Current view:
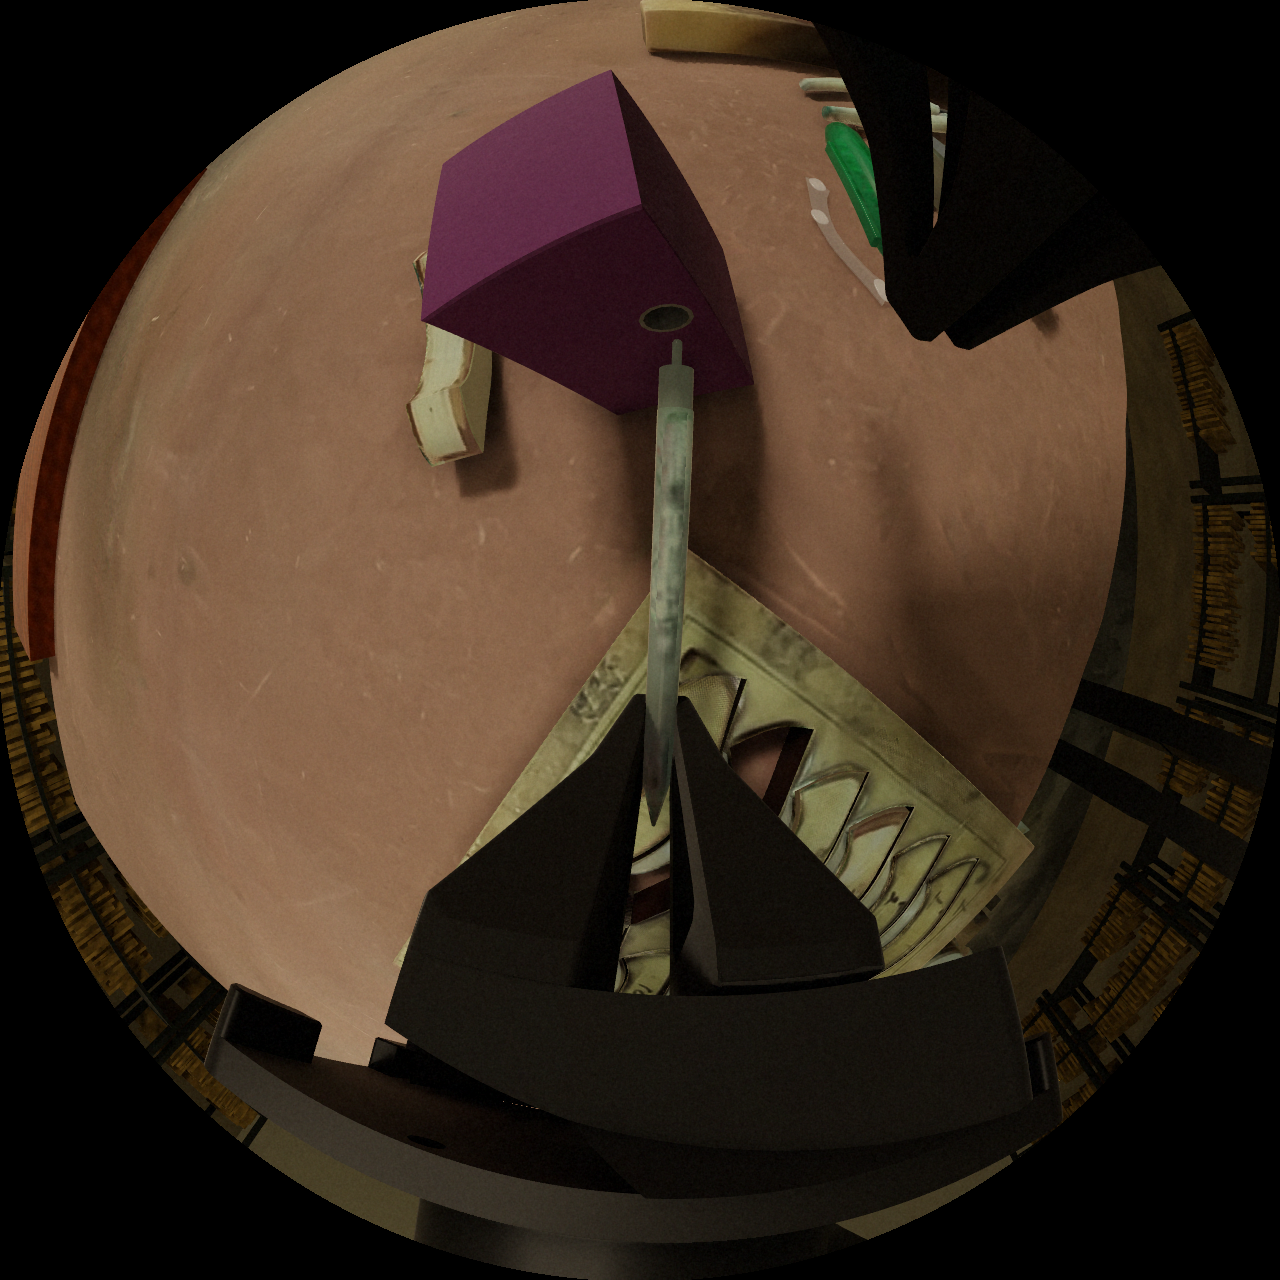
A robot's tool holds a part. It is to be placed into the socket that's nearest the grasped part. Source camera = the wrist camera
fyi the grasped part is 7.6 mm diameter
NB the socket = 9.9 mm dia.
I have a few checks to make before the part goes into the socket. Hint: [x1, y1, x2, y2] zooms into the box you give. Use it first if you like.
[580, 270, 800, 490]
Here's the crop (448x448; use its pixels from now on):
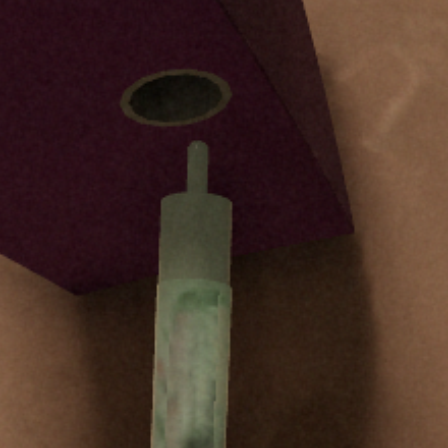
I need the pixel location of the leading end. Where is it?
(198, 141)
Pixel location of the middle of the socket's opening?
(175, 99)
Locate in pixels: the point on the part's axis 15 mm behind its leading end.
(194, 272)
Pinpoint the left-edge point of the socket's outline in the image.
(129, 105)
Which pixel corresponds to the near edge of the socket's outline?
(171, 74)
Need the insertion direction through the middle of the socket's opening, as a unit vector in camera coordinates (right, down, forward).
[-0.11, -0.98, -0.14]
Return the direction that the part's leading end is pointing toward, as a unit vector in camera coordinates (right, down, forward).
[0.04, -0.95, -0.30]
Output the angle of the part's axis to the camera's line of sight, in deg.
68
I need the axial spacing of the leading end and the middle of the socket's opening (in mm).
6.0
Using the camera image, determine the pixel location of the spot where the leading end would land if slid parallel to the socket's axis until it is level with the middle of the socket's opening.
(190, 96)
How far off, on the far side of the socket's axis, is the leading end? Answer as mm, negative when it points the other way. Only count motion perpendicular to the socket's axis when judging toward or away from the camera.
-0.1
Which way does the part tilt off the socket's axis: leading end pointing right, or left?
Right
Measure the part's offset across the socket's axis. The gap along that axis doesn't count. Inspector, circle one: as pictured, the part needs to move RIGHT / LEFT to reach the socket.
Left
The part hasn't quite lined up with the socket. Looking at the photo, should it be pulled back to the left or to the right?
It should be pulled back to the left.
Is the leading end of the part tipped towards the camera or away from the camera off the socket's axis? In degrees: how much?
8° towards
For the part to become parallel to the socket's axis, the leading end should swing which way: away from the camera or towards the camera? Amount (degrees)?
8° away
